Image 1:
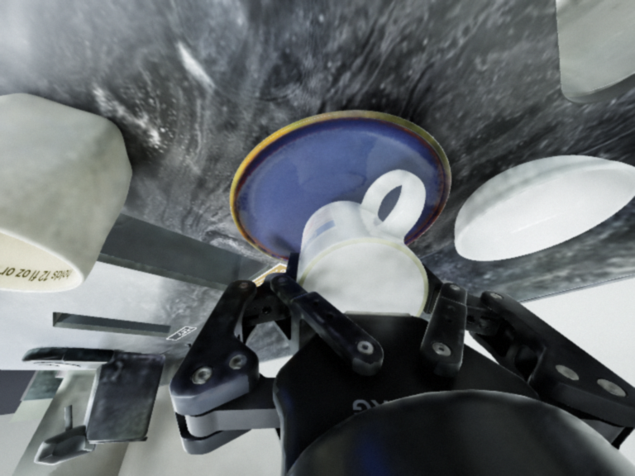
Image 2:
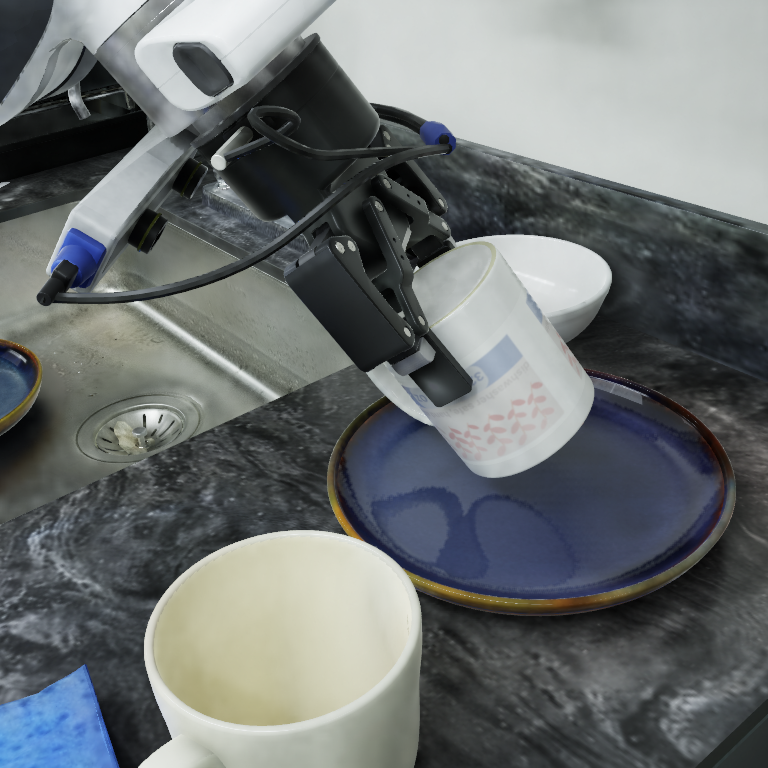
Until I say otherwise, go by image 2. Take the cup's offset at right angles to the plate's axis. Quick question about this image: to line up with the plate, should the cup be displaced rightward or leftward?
It should be displaced leftward.
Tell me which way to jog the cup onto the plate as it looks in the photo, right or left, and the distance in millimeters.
Left, 1 millimeter
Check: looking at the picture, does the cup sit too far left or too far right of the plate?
Too far right
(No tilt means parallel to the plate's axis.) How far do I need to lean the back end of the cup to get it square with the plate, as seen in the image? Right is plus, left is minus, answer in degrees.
32.3°
